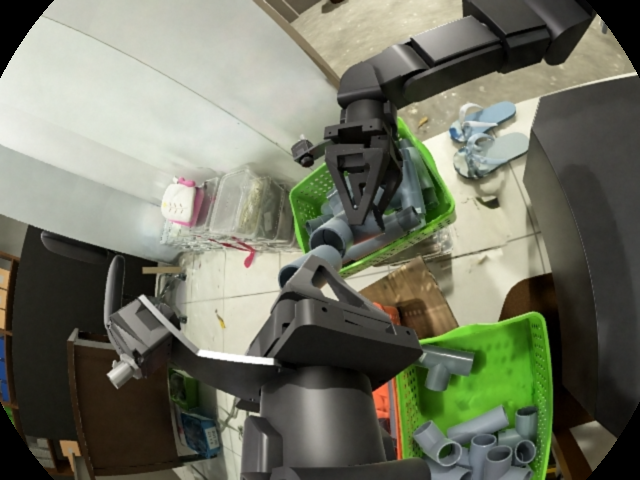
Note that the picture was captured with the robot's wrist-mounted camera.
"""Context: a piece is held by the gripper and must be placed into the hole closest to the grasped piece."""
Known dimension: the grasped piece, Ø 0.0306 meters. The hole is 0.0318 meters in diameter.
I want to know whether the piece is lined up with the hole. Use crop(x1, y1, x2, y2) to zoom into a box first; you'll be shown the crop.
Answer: crop(260, 200, 360, 300)
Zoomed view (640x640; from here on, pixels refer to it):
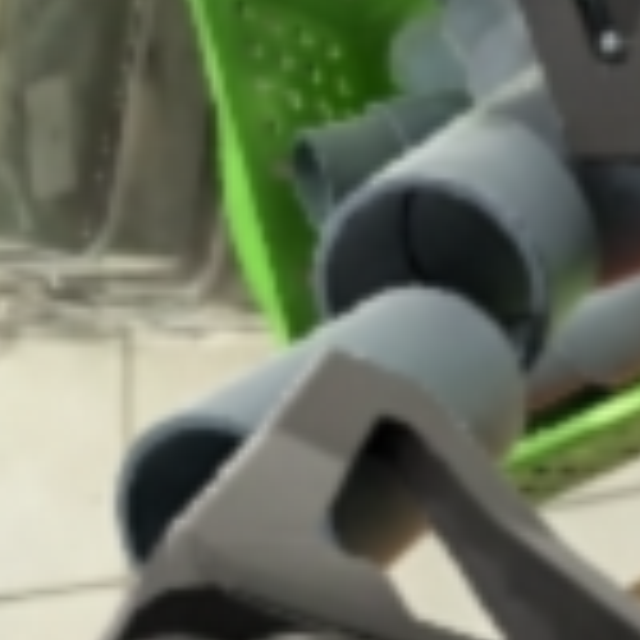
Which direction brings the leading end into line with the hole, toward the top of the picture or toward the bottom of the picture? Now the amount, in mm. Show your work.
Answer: Leading end at (428, 389), hole at (428, 294)
Gap along the axis ≈ 12.8 mm
Pushed straight in, it lands at (456, 357)
Its miss has a component of 59.3 px toward the bottom of the picture
Scale that way ≈ 6.19 px/mm
Offset = 59.3 / 6.19 = 9.6 mm
So: up, 9.6 mm
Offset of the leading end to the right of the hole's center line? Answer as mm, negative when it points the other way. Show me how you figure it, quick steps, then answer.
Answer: Leading end at (428, 389), hole at (428, 294)
Gap along the axis ≈ 12.8 mm
Pushed straight in, it lands at (456, 357)
Its miss has a component of 28.9 px to the right
Scale that way ≈ 6.34 px/mm
Offset = 28.9 / 6.34 = 4.6 mm
So: 4.6
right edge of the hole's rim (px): (534, 308)
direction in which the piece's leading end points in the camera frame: [0.44, -0.23, 0.87]
